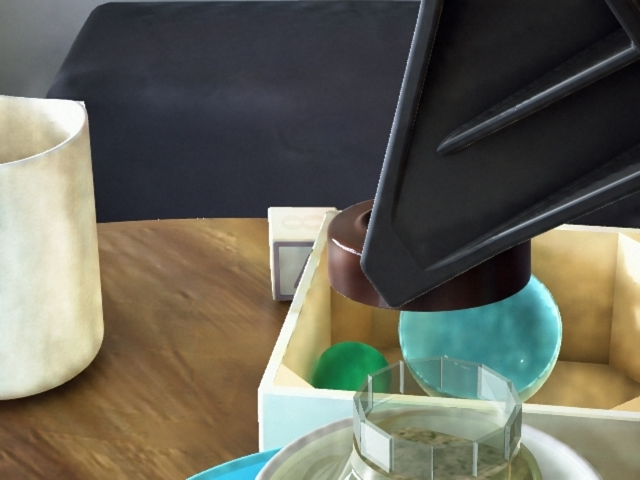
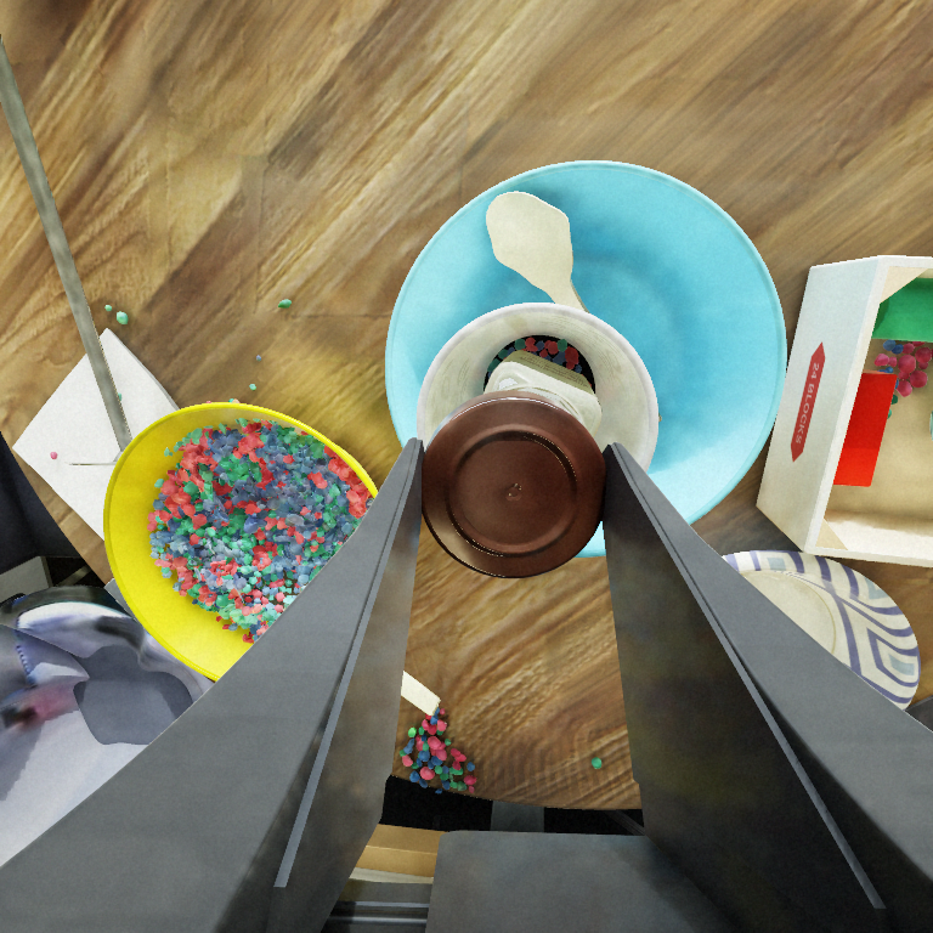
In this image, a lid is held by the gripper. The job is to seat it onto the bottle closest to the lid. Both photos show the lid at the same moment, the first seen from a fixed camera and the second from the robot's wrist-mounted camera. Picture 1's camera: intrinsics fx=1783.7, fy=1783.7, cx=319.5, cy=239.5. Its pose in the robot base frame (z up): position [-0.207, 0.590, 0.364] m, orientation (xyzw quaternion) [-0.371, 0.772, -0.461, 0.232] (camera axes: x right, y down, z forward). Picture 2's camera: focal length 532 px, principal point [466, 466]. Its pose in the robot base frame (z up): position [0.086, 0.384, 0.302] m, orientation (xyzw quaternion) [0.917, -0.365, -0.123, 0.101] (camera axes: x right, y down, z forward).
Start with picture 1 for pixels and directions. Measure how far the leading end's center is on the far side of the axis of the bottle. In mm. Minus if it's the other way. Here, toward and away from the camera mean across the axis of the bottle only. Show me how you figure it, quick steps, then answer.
Picture 1: leading end at [429, 274], bottle at [437, 400]
Picture 2: leading end at [509, 478], bottle at [526, 453]
Let g be the gap along the axis, d the offset away from picture 1's camera, and s the offset to the right in picture 1
s ≈ -2.3 mm
In picture 1 it looks 27.6 mm out along the axis: 0.84 g + 0.54 d = 27.6
In picture 2 it looks -3.0 mm across the axis (right is positive): 0.98 d + 0.19 s = -3.0
Solving: g = 34.5 mm, d = -2.6 mm
So: -2.6

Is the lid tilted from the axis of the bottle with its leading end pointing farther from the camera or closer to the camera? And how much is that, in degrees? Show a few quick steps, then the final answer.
Leading end at [429, 274]
10 mm back along its center line: [428, 232]
If it were straight, that would be at [429, 234]
The difference has a component of 3.0 px farther from the camera
At about 2.12 px/mm, that's 3.0 / 2.12 = 1.4 mm
Its rear end leans asin(1.4 / 10) = 8° that way, so its leading end points closer to the camera
So: 8° closer

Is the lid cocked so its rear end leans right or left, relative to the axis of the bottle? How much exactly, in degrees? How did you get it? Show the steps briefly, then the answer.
Leading end at [429, 274]
10 mm back along its center line: [428, 232]
If it were straight, that would be at [429, 234]
The difference has a component of 1.0 px left
At about 4.59 px/mm, that's 1.0 / 4.59 = 0.2 mm
Its rear end leans asin(0.2 / 10) = 1° that way, so its leading end points right
So: 1° left

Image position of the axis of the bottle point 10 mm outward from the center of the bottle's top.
[438, 363]

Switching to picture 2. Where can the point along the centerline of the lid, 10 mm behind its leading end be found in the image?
[512, 490]

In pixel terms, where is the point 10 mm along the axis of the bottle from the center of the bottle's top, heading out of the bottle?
[524, 461]

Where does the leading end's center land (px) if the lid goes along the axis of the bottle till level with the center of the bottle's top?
[517, 446]

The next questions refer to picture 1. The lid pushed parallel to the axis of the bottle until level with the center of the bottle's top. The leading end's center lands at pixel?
[427, 406]

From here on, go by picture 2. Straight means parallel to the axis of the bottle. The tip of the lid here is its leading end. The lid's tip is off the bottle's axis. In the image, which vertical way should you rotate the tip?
Up

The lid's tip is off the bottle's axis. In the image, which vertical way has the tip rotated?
Down

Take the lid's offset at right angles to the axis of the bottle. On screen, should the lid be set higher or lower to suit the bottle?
lower

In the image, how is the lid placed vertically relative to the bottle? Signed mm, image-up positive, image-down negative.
+2.2 mm
